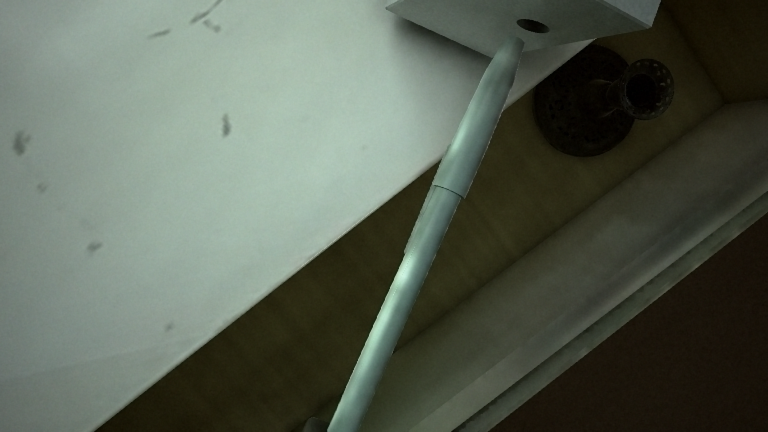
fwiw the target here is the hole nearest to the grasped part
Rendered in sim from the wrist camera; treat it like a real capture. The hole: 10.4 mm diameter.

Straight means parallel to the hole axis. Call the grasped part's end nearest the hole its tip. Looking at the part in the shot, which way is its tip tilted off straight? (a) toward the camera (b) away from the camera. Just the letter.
b
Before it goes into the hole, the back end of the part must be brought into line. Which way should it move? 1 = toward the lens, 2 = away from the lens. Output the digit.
2
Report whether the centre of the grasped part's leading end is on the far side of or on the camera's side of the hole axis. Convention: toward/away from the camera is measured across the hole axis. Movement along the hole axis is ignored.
camera's side
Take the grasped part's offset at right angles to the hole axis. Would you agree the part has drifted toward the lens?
Yes
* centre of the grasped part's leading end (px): [515, 41]
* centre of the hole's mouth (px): [532, 26]
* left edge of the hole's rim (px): [516, 21]
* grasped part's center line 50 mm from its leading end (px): [449, 190]
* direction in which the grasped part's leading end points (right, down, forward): [0.41, -0.91, 0.08]
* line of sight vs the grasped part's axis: 64.7°
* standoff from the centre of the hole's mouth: 7 mm
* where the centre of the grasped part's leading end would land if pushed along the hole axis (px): [522, 20]
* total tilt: 10.0°
